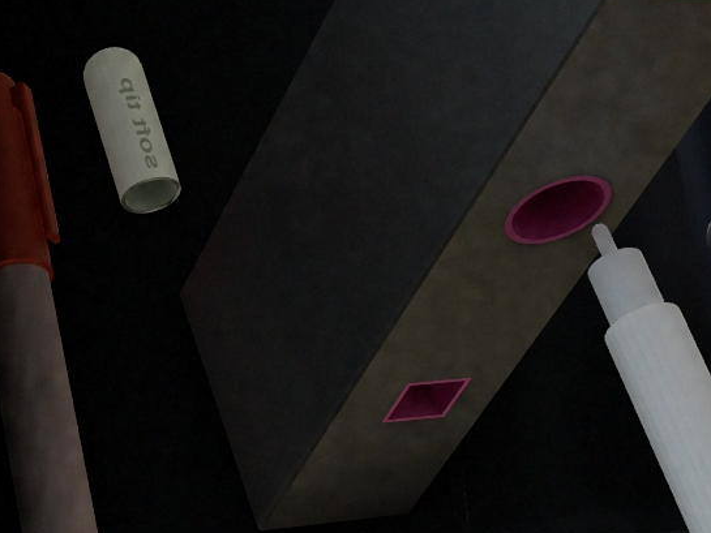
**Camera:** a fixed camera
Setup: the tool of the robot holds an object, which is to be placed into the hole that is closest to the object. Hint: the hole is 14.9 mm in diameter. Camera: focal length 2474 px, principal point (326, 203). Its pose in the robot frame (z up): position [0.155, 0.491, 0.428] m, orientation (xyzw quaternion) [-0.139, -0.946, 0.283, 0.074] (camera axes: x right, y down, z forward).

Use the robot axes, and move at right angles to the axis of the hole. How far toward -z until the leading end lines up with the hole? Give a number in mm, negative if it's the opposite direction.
-0.5
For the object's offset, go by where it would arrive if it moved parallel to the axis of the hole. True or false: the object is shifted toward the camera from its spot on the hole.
False
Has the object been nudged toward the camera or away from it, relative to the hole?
Away from it
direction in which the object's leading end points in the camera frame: [-0.31, -0.81, 0.50]
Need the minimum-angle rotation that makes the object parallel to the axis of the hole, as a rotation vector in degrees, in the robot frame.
[1, 0, -1]
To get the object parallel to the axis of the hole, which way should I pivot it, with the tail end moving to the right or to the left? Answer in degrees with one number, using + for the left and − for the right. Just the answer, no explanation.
0.1
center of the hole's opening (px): (557, 210)
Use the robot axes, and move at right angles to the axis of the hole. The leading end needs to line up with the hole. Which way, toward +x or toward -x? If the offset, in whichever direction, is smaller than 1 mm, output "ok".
+x
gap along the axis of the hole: 3.8 mm
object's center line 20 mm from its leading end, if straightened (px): (646, 335)
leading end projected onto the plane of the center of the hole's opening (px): (587, 204)
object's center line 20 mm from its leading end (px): (647, 336)
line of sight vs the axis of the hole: 61.2 deg
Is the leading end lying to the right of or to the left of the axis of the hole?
right
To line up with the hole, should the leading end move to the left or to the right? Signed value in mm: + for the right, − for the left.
-4.4
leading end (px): (597, 225)
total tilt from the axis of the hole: 1.2 deg
